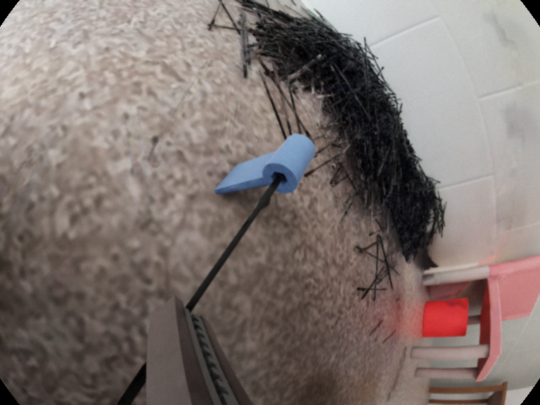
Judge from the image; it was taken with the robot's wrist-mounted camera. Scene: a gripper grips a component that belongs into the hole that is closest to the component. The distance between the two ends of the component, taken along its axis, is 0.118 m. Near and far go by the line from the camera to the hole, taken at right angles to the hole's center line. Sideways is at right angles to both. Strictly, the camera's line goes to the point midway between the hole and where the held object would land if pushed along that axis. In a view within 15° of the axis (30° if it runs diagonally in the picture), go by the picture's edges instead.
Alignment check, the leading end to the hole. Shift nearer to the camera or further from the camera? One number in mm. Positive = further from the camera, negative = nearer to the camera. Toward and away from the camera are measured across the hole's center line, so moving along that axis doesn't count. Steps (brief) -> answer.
Leading end at [280, 176], hole at [279, 178]
Gap along the axis ≈ 2.5 mm
Pushed straight in, it lands at [282, 173]
Its miss has a component of 6.0 px nearer to the camera
Scale that way ≈ 1.34 px/mm
Offset = 6.0 / 1.34 = 4.5 mm
Answer: 4.5
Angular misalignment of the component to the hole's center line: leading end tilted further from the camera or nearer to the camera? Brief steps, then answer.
If it were straight, the component would be seen about 46° from end-on
It's seen about 42° from end-on
Its back end leans 46 - 42 = 4° nearer to the camera, so its leading end points further from the camera
Answer: Further
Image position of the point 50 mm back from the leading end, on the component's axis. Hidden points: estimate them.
[227, 252]
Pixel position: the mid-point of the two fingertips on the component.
[179, 322]
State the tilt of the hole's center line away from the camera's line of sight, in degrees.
47 degrees
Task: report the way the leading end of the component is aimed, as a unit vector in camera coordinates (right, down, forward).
[0.42, -0.63, 0.65]
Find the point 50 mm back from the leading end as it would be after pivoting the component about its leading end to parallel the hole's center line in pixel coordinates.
[227, 256]
